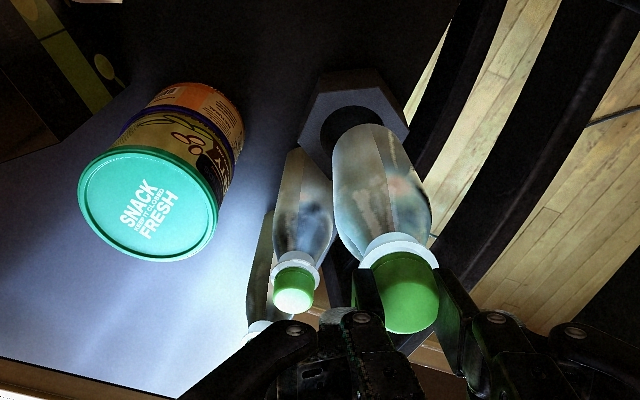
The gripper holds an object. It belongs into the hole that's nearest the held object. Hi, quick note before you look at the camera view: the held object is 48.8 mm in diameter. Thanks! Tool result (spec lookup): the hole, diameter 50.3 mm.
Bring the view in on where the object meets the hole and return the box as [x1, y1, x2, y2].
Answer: [200, 20, 540, 360]
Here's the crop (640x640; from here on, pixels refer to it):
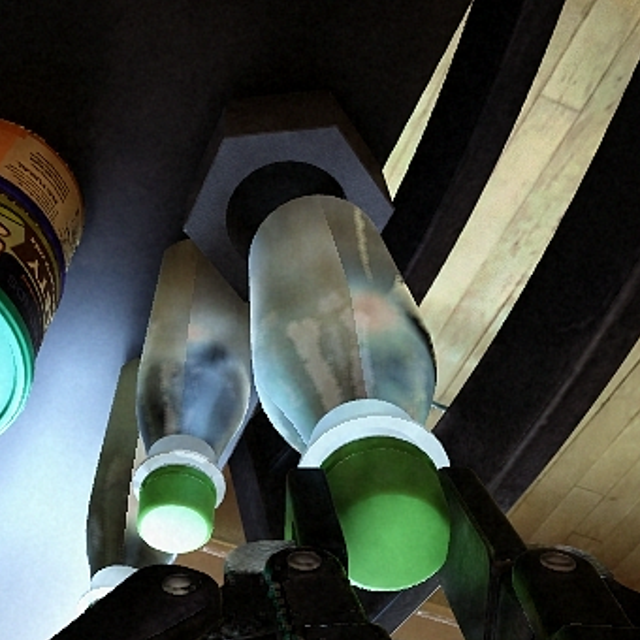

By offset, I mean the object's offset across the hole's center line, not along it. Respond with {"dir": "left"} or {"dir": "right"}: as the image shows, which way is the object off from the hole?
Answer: {"dir": "right"}

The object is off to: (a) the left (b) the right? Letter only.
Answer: b

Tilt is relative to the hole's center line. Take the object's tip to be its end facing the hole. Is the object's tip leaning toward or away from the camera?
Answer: It's leaning away from the camera.

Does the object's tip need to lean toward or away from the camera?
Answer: It needs to lean toward the camera.

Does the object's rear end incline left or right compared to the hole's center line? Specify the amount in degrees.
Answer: 2 deg right

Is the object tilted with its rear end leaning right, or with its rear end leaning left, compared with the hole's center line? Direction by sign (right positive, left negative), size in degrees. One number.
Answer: 2

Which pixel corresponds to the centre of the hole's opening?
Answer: (287, 220)

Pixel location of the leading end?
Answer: (316, 260)

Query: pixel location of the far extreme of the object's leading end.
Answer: (322, 321)

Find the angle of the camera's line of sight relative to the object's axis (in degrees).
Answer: 19

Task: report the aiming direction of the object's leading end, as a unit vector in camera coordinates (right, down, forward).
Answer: [0.02, -0.41, 0.91]

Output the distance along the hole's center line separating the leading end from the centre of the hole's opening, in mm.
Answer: 38.3

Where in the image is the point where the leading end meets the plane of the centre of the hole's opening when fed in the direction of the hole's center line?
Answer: (310, 215)
